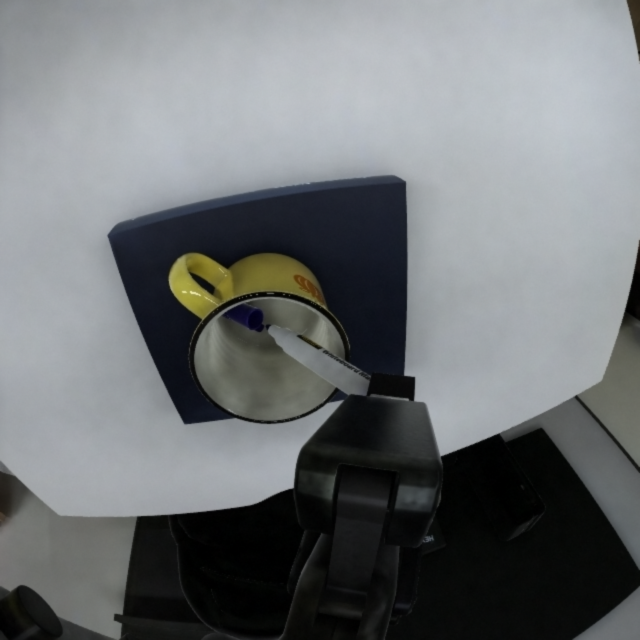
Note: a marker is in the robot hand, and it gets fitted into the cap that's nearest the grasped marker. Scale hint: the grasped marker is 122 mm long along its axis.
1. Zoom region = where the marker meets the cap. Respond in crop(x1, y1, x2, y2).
crop(220, 280, 320, 380)
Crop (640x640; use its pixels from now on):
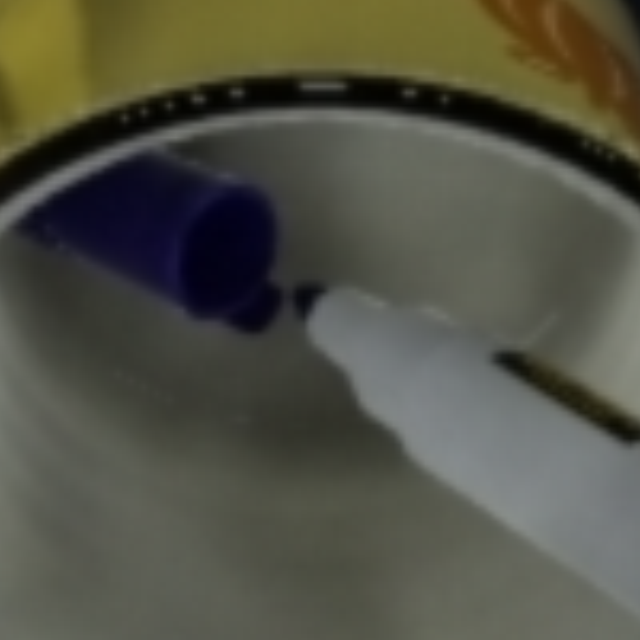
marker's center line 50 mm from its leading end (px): [603, 492]
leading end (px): [295, 291]
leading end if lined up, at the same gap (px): [271, 272]
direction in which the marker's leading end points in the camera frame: [-0.67, -0.36, 0.65]
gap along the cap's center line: 7.4 mm

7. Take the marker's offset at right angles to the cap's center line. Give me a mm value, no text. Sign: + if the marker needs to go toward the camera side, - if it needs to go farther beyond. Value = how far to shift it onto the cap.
4.6

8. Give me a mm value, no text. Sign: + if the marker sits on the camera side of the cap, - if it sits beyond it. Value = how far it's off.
-4.6

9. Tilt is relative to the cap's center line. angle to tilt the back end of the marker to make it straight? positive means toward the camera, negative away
-6°

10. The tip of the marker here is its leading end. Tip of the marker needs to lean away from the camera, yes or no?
No
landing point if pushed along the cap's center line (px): [250, 271]
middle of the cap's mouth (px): [226, 252]
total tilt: 8°
